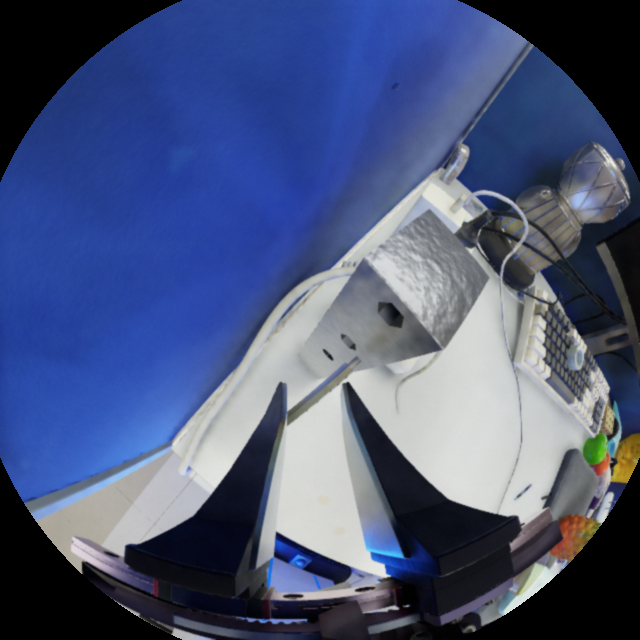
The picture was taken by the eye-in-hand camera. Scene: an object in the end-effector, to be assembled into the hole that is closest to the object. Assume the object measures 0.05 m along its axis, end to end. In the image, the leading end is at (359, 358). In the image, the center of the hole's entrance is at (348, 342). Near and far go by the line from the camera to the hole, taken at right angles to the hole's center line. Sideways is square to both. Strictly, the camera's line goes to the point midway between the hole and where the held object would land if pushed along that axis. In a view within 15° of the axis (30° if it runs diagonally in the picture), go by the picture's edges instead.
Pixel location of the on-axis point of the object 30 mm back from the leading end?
(304, 406)
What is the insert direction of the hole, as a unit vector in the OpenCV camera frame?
[0.72, -0.61, 0.32]
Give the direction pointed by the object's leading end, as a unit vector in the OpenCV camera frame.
[0.74, -0.67, 0.01]
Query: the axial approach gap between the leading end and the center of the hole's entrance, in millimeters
2.2 mm
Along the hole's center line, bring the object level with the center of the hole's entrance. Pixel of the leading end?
(362, 354)
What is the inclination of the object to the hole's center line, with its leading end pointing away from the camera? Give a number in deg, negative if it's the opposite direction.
-18
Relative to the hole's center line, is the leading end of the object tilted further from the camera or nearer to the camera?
nearer
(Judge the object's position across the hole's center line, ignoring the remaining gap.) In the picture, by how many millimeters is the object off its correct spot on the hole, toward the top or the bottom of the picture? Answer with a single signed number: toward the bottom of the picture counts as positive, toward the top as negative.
+8.0 mm
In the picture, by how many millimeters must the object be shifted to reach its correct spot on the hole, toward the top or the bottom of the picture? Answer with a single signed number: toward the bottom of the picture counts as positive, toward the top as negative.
-8.0 mm
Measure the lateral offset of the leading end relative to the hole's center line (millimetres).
8.2 mm
